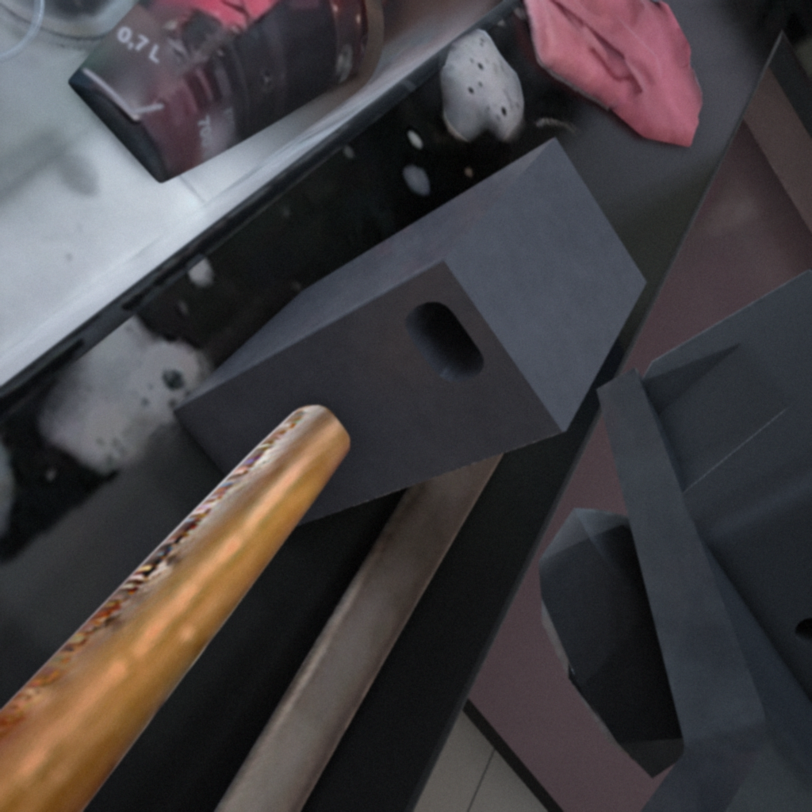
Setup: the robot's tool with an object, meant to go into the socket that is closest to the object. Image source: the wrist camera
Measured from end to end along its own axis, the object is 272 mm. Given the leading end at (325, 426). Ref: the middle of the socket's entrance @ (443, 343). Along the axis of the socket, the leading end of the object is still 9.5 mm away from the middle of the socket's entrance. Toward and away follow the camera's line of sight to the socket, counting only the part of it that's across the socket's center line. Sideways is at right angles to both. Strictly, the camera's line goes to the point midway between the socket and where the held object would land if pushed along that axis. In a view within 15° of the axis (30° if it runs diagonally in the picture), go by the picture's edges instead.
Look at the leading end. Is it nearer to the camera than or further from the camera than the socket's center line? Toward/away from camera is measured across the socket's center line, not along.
further
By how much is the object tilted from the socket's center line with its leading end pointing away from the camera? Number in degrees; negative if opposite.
-1.1
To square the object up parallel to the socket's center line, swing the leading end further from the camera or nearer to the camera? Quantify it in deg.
further, 1.1 degrees
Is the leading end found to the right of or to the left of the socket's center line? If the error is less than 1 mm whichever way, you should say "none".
left
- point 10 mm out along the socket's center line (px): (417, 376)
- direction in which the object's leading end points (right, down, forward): [0.44, -0.57, 0.70]
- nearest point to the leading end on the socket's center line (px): (418, 374)
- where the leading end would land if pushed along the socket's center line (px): (351, 395)
